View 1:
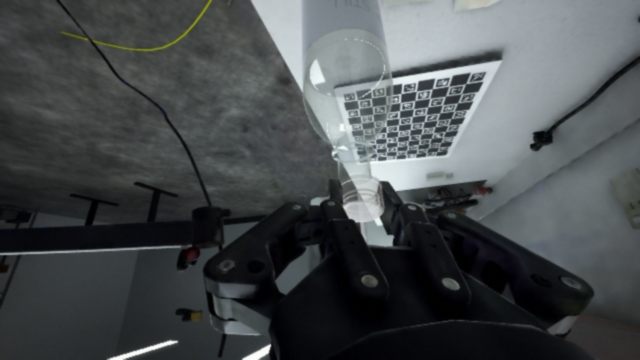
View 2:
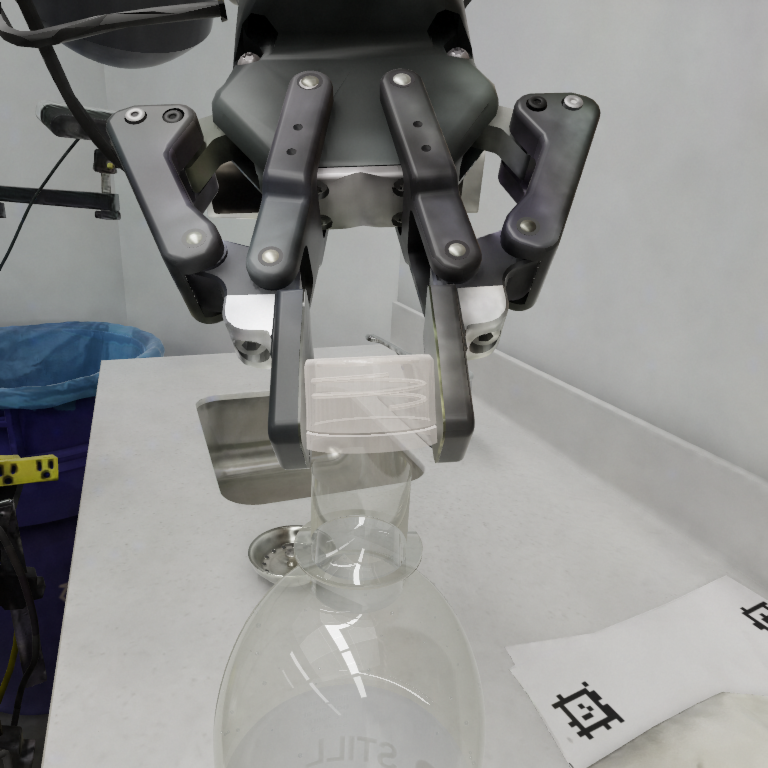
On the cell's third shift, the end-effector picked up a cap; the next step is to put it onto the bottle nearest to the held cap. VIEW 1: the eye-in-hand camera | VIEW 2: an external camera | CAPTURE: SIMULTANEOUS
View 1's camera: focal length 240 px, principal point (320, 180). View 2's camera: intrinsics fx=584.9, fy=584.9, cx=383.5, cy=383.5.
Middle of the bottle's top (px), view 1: (352, 155)
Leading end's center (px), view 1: (358, 187)
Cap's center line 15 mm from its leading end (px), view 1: (360, 206)
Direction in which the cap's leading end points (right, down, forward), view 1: [0.03, -0.80, 0.60]
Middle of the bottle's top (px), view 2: (358, 537)
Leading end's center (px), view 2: (371, 441)
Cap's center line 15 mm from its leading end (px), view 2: (368, 376)
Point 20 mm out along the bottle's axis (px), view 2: (362, 463)
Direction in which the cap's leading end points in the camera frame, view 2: [0.04, 1.00, 0.05]
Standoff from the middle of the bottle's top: 25.2 mm
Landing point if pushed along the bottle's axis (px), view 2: (367, 536)
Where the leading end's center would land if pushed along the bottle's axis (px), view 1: (355, 155)

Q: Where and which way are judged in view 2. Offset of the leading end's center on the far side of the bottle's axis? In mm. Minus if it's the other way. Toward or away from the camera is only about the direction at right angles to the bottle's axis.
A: 0.7

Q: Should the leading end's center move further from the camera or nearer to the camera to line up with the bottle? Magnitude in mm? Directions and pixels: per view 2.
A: Nearer, 0.7 mm

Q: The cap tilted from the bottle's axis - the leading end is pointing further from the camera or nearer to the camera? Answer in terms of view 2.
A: Nearer

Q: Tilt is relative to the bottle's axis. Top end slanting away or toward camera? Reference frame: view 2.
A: away

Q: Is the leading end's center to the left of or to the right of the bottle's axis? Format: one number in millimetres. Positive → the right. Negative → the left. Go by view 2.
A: 2.0

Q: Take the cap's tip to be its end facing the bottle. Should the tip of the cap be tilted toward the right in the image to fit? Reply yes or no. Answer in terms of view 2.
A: no

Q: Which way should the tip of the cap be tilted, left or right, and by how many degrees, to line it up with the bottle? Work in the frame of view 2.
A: Left, 5 degrees
